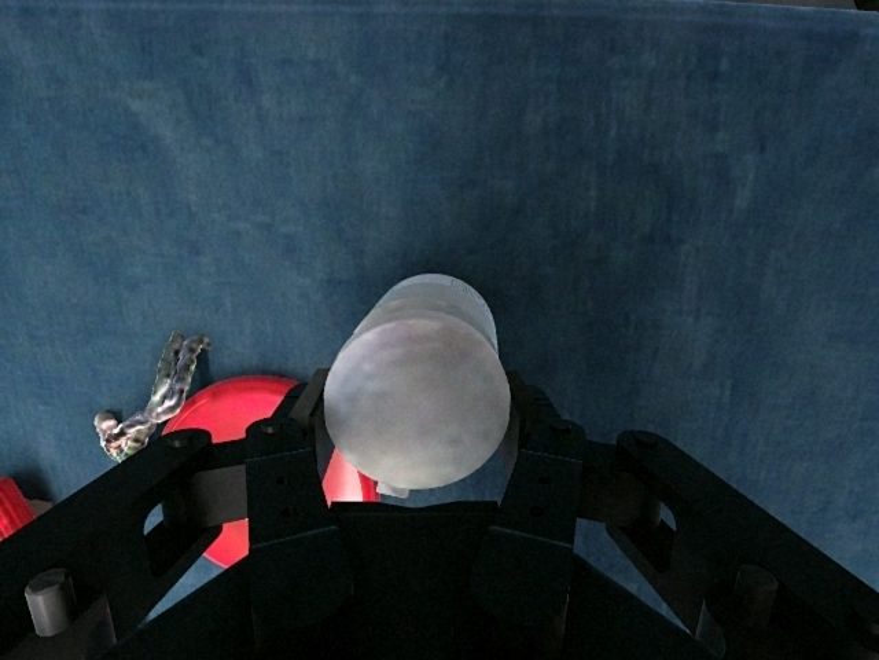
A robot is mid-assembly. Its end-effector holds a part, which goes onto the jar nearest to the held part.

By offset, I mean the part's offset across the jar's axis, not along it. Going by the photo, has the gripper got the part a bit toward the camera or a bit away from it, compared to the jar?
A bit away from the camera, 3.6 mm.

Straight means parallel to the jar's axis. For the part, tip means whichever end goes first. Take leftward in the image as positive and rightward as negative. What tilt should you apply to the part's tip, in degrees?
-6.3°
